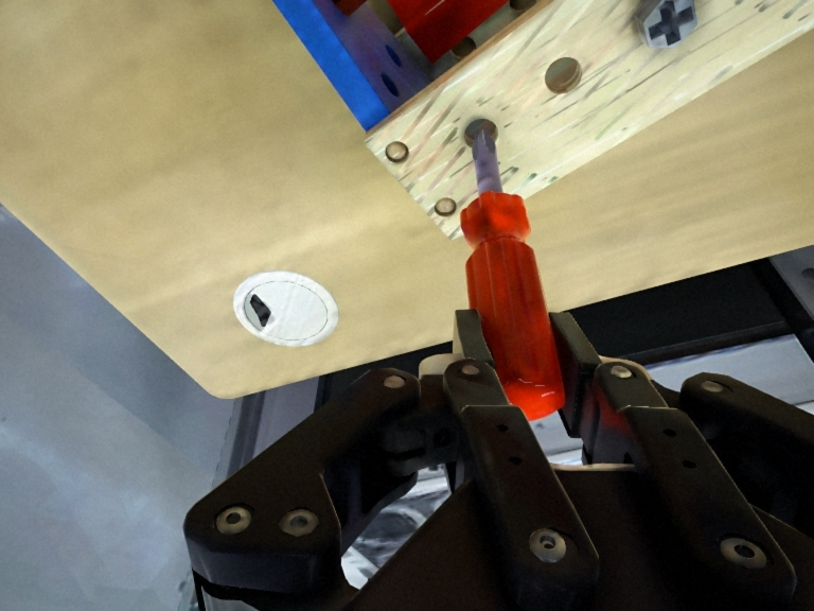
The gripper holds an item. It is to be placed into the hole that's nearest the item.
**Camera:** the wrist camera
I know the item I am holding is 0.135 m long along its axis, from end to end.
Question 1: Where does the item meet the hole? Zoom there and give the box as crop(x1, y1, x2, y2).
crop(420, 70, 530, 180)
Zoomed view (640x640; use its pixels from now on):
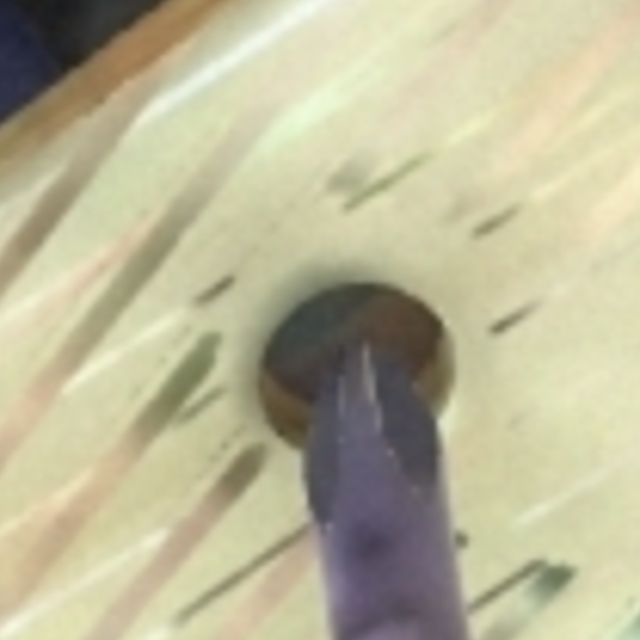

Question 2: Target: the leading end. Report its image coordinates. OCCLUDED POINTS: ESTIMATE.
x=359, y=365

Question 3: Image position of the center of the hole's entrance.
x=358, y=376

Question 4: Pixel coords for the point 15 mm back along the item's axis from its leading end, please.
x=376, y=482

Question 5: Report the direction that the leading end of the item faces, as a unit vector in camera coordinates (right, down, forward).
[0.01, -0.76, 0.65]

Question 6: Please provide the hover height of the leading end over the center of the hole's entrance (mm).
5

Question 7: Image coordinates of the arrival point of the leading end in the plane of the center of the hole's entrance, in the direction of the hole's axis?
x=354, y=334

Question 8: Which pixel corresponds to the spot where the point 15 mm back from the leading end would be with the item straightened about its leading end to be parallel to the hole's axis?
x=377, y=463

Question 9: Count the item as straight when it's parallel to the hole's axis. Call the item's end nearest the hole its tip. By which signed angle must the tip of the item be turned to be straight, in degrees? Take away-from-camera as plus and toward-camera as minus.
+6°

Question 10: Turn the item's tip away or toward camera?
away

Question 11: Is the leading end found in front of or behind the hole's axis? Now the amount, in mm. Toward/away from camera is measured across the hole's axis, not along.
3 mm in front

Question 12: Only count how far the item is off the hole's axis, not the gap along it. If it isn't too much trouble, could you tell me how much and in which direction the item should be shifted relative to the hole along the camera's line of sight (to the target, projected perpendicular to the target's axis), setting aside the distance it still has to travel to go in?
3 mm away from the camera

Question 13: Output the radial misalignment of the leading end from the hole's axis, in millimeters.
3
